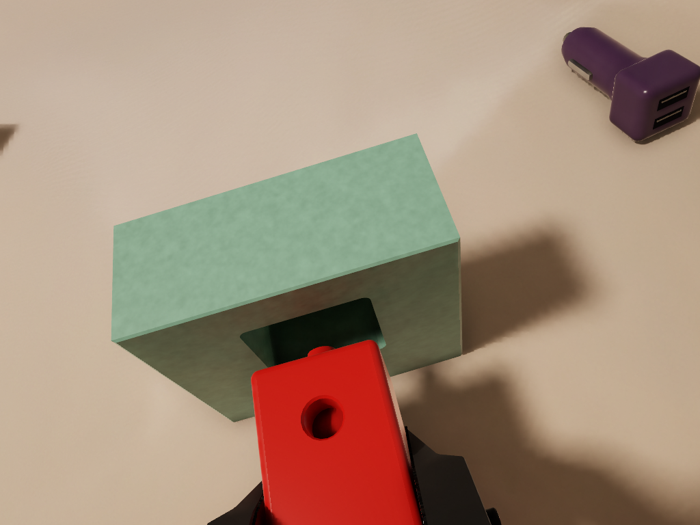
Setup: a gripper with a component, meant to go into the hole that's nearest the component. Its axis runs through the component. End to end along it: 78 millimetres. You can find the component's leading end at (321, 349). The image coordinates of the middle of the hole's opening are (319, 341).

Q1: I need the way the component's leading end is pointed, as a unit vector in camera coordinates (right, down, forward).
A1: [-0.20, -0.81, 0.55]

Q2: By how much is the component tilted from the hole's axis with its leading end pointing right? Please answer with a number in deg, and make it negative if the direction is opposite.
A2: 1

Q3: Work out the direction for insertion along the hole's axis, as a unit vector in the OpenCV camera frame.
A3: [-0.22, -0.82, 0.53]

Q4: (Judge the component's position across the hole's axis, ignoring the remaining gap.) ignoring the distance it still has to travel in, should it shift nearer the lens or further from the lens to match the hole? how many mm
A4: nearer the lens, 2 mm

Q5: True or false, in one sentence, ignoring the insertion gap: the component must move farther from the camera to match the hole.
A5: False, it must not move farther from the camera.

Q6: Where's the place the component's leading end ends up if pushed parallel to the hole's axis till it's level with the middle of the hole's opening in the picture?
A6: (320, 344)

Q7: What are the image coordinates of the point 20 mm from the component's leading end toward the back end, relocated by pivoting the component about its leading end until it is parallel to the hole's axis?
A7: (334, 414)

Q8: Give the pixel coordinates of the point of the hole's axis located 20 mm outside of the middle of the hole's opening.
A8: (332, 406)
